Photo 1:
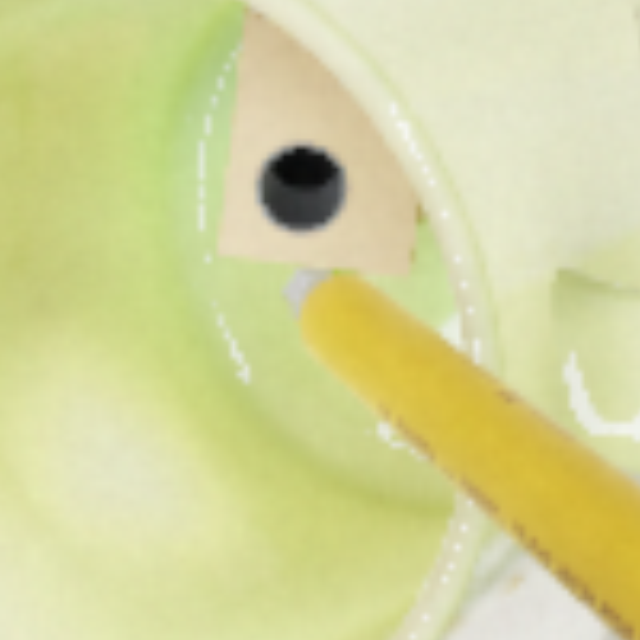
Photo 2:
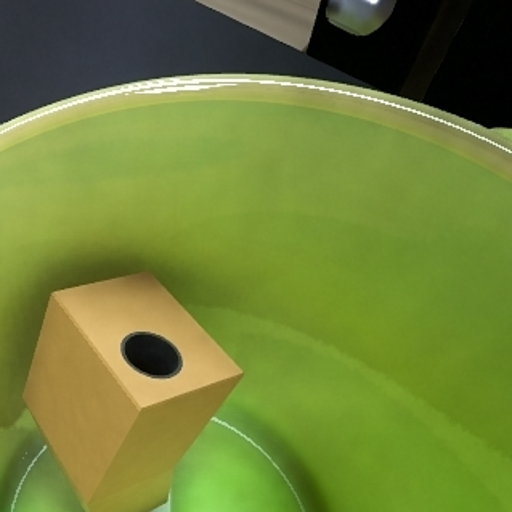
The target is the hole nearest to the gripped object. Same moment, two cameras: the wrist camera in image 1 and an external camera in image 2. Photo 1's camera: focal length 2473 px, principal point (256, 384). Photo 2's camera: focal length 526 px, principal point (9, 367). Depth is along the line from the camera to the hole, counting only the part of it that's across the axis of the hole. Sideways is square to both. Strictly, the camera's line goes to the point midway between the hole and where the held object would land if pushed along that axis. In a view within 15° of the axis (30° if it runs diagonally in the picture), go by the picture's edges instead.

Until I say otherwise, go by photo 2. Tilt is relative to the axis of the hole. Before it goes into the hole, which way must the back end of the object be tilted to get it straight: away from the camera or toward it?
The back end must be tilted 13.8° toward the camera.
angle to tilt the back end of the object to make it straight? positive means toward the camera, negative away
+13.8°
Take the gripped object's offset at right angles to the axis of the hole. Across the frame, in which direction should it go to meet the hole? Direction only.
left
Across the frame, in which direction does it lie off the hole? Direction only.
right
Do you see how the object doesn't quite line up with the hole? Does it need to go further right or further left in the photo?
It needs to go further left.
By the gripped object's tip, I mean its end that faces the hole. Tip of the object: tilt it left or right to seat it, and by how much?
Right by 7.1°
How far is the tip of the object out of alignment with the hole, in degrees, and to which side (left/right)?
7.1 degrees, left
